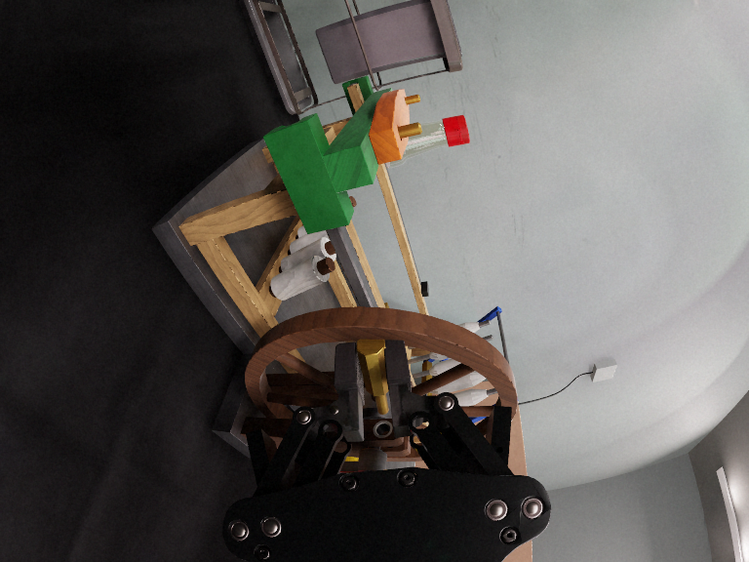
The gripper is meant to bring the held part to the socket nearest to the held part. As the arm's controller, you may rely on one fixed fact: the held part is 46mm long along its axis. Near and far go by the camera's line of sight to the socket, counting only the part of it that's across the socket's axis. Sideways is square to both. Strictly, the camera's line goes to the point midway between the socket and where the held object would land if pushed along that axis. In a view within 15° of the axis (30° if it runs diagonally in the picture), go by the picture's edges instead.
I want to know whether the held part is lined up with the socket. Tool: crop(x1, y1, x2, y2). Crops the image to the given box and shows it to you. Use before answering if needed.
crop(330, 370, 430, 470)
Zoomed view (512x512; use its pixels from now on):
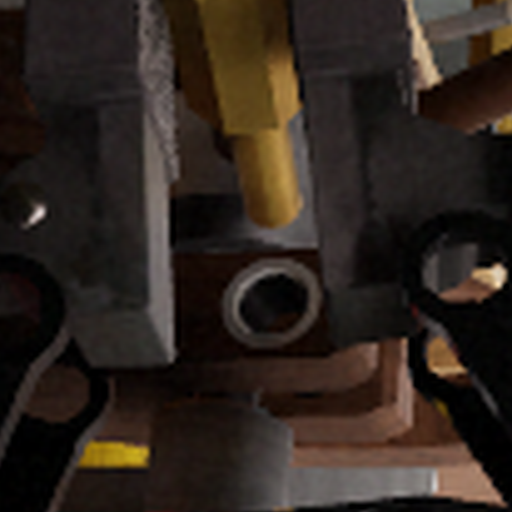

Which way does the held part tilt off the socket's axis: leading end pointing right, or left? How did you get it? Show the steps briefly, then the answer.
Leading end at (273, 209)
30 mm back along its center line: (235, 7)
If it were straight, that would be at (154, 23)
The difference has a component of 75.4 px right
At about 13.22 px/mm, that's 75.4 / 13.22 = 5.7 mm
Its rear end leans asin(5.7 / 30) = 11° that way, so its leading end points left
Answer: Left

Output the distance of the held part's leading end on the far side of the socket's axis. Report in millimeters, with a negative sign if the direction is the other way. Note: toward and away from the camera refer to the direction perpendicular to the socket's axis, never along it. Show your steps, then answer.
Leading end at (273, 209), socket at (271, 303)
Gap along the axis ≈ 3.8 mm
Pushed straight in, it lands at (286, 228)
Its miss has a component of 54.1 px away from the camera
Scale that way ≈ 9.35 px/mm
Offset = 54.1 / 9.35 = 5.8 mm
Answer: 5.8

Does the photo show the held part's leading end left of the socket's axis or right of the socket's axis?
Right
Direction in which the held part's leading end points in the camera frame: [0.12, 0.79, 0.60]
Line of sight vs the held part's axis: 31°
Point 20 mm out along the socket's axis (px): (195, 197)
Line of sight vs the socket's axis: 31°
